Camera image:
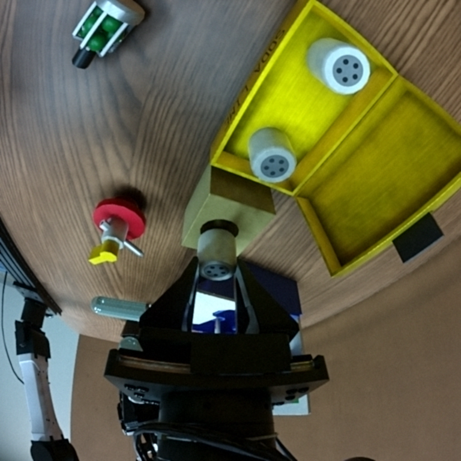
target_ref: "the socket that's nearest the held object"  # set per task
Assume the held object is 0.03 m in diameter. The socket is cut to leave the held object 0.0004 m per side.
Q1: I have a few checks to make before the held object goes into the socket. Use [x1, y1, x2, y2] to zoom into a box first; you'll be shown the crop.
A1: [170, 180, 270, 280]
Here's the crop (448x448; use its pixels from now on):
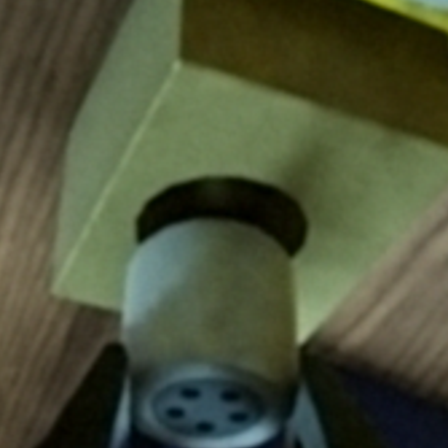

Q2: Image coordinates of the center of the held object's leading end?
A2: (212, 269)

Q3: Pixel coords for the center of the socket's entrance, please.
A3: (221, 232)

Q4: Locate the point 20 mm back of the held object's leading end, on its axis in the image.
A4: (209, 359)

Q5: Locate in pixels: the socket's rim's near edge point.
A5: (222, 174)

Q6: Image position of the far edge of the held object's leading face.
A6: (212, 318)

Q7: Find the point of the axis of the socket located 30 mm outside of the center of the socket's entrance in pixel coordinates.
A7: (222, 380)

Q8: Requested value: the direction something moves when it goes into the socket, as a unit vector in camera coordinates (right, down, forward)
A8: [-0.03, -0.79, 0.61]

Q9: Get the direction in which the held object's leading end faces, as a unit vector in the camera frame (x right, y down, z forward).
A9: [-0.01, -0.74, 0.67]

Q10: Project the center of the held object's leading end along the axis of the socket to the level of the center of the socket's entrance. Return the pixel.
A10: (212, 255)

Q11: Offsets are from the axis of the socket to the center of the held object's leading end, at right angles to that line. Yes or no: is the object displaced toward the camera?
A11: No

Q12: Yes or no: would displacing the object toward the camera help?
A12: Yes

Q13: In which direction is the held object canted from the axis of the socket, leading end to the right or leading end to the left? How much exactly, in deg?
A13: 1° right

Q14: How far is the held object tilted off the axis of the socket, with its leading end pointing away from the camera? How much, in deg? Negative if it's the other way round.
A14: +5

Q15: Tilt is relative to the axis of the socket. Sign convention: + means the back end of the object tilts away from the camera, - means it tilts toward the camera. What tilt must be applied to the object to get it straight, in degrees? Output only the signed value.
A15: +5
